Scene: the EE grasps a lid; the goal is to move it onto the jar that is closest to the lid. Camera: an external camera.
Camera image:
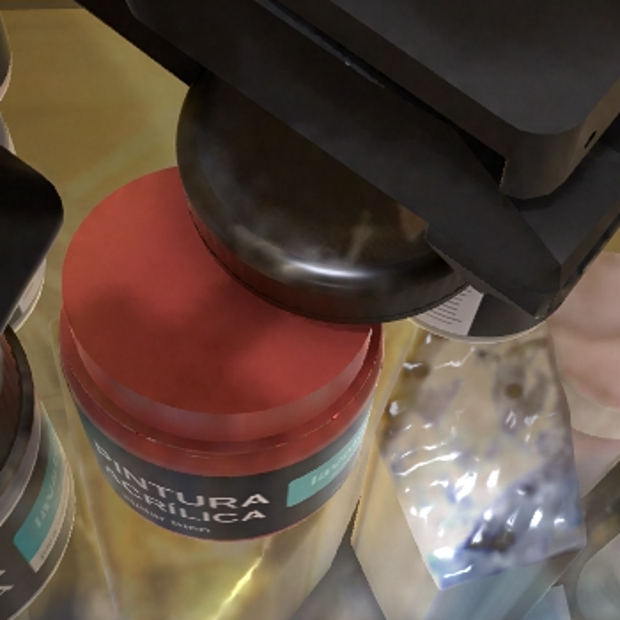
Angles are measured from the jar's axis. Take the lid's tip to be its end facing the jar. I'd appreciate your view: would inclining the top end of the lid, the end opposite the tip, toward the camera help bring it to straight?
No
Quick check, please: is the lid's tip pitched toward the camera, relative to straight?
No
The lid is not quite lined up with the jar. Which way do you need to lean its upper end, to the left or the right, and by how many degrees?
To the right, 5°
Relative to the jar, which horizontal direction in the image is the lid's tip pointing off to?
Right
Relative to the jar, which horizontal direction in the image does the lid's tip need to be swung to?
Left
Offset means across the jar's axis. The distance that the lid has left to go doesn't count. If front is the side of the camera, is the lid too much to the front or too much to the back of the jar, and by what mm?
Too much to the back, 23.5 mm.
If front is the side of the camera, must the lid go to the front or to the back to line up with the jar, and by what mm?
To the front, 23.5 mm.
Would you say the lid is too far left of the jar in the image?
No
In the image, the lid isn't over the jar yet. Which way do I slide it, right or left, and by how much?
Left, 24.3 mm
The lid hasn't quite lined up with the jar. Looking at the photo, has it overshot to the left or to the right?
It has overshot to the right.
